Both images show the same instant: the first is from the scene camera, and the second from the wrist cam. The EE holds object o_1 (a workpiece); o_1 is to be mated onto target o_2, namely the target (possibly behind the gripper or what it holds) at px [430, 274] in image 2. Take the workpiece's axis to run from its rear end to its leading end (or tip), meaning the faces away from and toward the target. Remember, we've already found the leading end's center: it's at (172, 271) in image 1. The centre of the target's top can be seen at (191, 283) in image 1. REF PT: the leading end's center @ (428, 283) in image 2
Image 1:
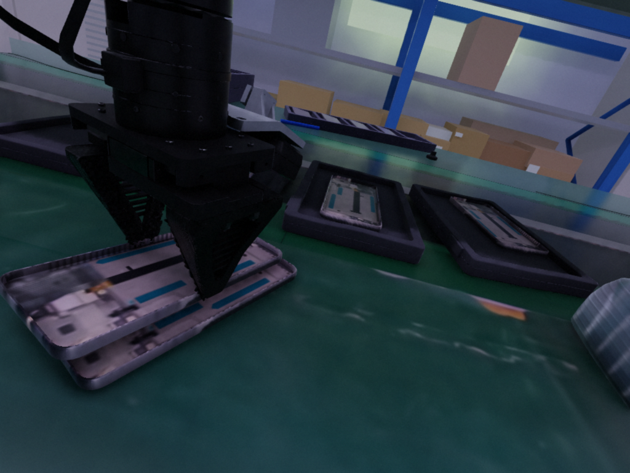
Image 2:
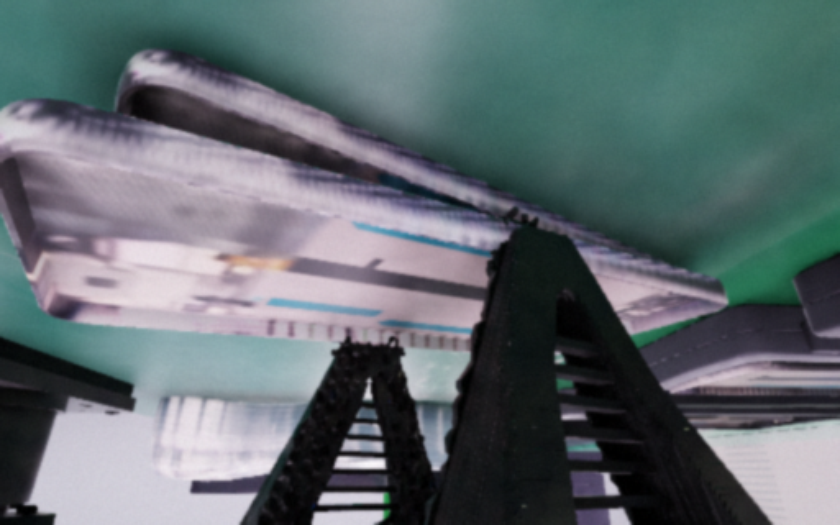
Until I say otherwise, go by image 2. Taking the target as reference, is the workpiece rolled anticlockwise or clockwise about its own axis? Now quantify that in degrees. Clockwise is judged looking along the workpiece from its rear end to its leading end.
3° anticlockwise
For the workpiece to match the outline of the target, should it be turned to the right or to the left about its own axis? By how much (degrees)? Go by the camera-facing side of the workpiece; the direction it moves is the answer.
3° right
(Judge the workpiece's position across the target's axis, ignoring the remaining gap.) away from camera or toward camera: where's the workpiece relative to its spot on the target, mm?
toward camera, 13.0 mm
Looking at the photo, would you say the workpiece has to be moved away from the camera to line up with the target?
Yes
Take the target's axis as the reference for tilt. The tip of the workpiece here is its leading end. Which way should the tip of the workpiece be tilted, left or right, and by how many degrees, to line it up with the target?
Right, 3 degrees
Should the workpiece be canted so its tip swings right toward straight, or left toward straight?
Right
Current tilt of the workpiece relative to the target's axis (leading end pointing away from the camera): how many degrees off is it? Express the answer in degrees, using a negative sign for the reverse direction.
-1
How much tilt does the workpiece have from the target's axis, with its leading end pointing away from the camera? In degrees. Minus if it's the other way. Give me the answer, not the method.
-1
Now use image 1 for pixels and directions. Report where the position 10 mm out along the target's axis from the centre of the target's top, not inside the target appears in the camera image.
(191, 272)
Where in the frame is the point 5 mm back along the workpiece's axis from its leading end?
(173, 265)
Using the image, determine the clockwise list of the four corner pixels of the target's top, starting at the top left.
(24, 302), (242, 232), (301, 269), (83, 389)
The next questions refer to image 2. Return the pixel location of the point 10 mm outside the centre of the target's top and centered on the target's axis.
(430, 306)
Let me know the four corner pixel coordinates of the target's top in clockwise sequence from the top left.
(115, 58), (698, 292), (527, 341), (95, 252)
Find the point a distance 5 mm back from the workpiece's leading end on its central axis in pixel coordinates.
(429, 301)
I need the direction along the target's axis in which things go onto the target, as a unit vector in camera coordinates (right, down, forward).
[-0.01, -0.91, 0.42]
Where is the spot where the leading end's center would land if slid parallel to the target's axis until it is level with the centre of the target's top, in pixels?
(427, 256)
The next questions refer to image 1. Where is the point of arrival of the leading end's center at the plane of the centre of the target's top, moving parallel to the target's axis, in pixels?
(172, 280)
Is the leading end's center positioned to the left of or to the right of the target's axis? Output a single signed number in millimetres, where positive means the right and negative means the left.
-12.5
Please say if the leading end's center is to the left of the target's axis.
yes
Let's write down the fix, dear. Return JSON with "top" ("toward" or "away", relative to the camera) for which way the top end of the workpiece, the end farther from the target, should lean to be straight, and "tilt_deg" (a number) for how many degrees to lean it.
{"top": "toward", "tilt_deg": 3}
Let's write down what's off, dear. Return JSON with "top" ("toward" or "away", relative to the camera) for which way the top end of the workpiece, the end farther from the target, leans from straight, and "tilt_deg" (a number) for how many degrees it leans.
{"top": "away", "tilt_deg": 3}
